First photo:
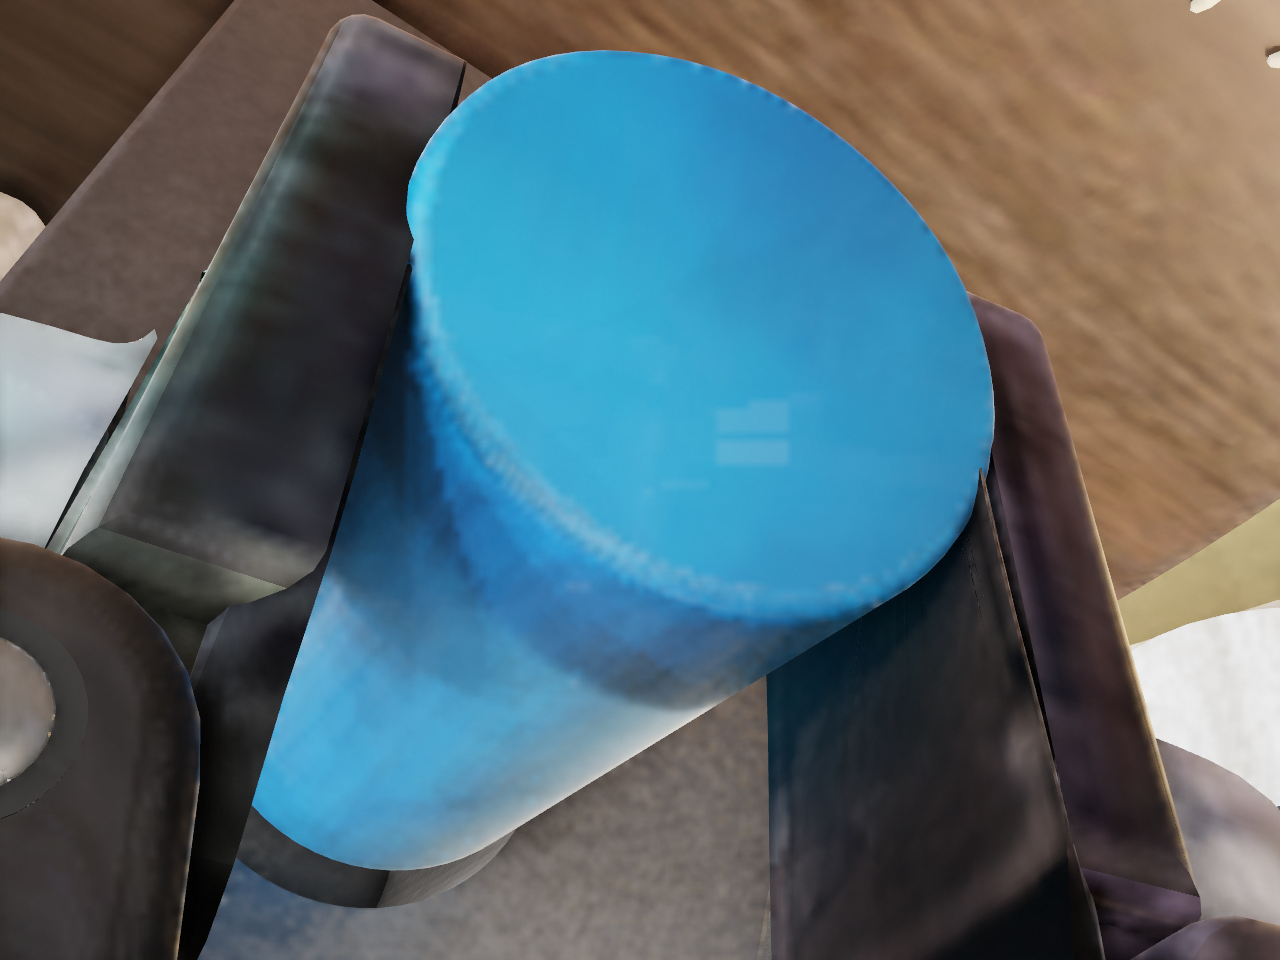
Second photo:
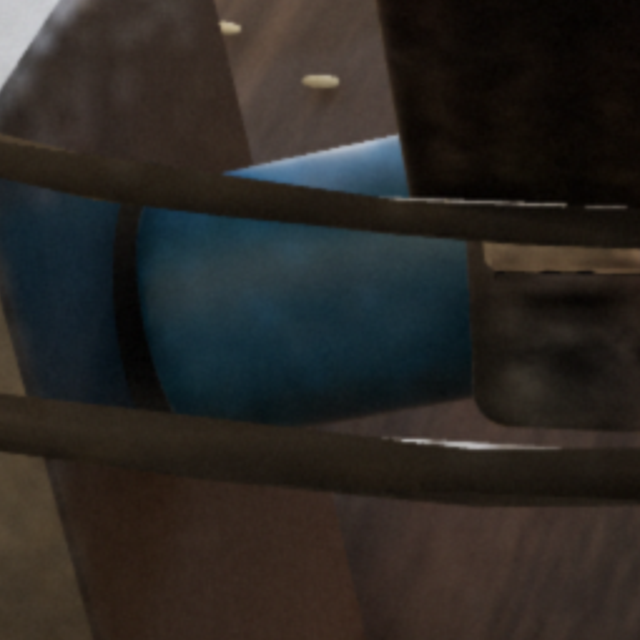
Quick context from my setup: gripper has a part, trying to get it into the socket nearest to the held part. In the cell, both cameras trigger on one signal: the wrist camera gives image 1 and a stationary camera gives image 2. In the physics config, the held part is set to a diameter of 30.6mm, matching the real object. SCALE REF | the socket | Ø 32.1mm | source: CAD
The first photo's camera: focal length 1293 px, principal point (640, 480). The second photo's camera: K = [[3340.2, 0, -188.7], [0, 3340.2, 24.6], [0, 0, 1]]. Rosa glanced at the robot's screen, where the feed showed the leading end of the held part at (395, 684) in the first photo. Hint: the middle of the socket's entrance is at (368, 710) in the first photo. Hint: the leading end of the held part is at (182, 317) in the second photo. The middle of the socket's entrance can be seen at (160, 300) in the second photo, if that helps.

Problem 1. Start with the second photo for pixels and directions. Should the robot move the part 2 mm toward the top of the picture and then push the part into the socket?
Not yet. Swing the part's rear end 7° toward the bottom of the picture, pivoting on its leading end. Then make that move, and slide it straight in.
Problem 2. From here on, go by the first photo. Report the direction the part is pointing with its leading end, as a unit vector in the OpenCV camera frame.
[-0.42, 0.42, 0.80]
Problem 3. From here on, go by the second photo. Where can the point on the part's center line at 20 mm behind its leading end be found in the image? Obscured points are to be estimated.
(347, 285)
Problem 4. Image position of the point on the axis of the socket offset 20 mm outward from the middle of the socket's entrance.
(327, 290)
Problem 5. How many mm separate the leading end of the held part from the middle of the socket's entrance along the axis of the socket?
2 mm
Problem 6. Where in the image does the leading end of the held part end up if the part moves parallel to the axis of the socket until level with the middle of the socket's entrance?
(162, 318)
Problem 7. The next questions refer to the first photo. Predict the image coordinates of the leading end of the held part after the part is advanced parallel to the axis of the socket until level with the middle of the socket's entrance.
(385, 694)
